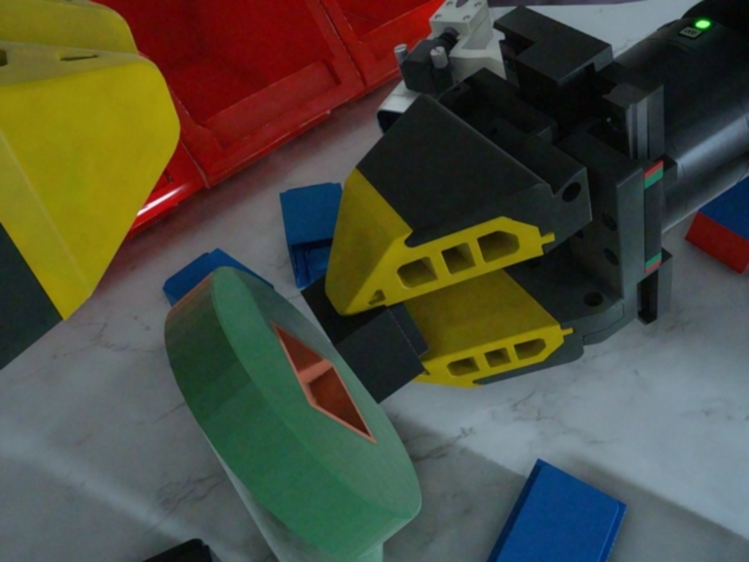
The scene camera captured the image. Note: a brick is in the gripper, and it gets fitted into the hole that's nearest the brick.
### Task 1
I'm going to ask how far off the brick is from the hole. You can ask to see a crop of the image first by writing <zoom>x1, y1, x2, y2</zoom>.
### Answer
<zoom>170, 250, 410, 490</zoom>
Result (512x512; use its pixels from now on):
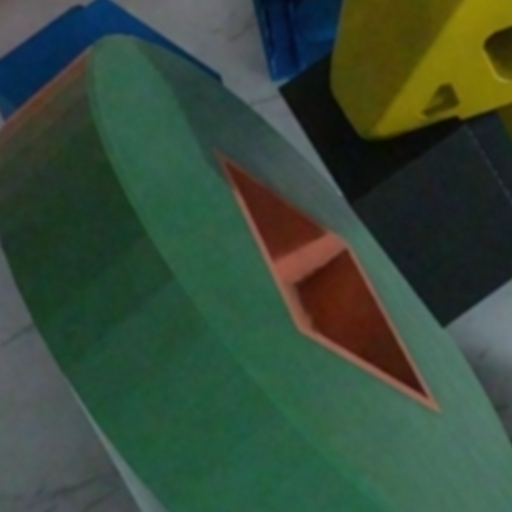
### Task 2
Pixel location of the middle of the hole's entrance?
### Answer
(327, 280)
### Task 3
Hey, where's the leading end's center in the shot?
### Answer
(358, 207)
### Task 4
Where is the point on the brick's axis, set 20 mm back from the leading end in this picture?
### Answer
(466, 131)
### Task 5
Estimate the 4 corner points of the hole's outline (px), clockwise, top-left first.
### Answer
(224, 160), (346, 246), (429, 400), (302, 324)
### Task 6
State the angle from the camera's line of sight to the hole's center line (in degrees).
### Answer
75°
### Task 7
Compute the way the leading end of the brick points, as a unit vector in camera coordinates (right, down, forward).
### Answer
[-0.82, 0.57, -0.07]
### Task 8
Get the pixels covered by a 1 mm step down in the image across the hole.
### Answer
6.6
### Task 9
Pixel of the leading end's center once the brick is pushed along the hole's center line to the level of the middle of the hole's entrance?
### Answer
(305, 252)
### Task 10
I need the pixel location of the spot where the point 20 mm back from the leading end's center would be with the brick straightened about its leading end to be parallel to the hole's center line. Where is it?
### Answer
(459, 122)
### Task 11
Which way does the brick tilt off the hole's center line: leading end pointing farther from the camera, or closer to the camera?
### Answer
Closer
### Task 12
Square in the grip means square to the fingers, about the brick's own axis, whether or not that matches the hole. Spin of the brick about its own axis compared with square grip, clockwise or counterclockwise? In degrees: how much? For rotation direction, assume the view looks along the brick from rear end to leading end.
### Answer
Clockwise, 8°
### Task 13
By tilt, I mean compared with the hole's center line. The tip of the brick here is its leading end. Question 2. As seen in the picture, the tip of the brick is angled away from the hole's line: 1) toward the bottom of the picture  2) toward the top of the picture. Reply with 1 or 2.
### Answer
2
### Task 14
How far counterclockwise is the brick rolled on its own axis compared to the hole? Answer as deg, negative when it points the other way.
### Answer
-7
